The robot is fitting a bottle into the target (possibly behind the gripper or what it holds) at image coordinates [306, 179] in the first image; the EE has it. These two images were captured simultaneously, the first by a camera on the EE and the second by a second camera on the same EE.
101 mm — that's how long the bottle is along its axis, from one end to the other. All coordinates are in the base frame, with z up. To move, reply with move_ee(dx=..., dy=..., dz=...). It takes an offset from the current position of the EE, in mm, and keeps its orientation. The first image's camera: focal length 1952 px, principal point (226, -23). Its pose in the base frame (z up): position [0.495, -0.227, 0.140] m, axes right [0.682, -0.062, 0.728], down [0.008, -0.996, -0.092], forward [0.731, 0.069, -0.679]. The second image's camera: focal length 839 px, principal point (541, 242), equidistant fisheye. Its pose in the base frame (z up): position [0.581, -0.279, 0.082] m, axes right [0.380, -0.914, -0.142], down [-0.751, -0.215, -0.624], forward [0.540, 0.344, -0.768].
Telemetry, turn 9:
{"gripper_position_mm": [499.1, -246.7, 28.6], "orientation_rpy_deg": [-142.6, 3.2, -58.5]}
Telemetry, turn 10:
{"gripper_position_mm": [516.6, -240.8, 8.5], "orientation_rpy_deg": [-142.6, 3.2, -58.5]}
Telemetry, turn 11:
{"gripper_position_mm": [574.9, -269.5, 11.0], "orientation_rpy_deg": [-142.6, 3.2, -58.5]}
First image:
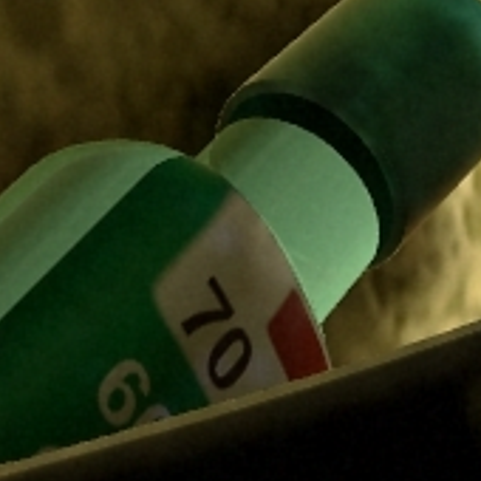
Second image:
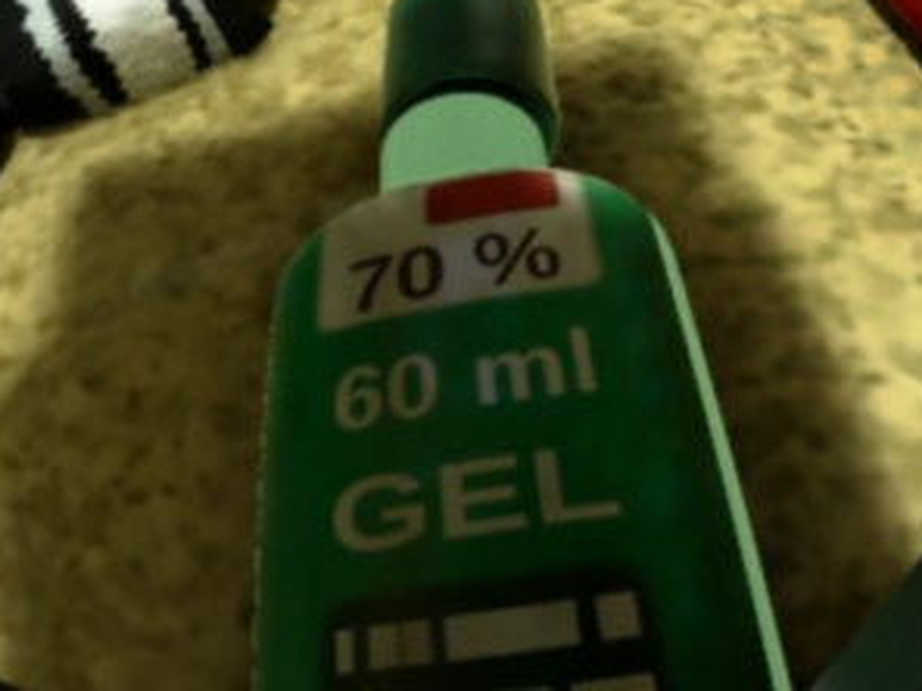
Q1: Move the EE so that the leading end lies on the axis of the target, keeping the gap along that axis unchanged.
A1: move_ee(dx=0.3, dy=-0.5, dz=-1.9)
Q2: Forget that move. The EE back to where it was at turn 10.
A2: move_ee(dx=-58.3, dy=28.7, dz=-2.5)
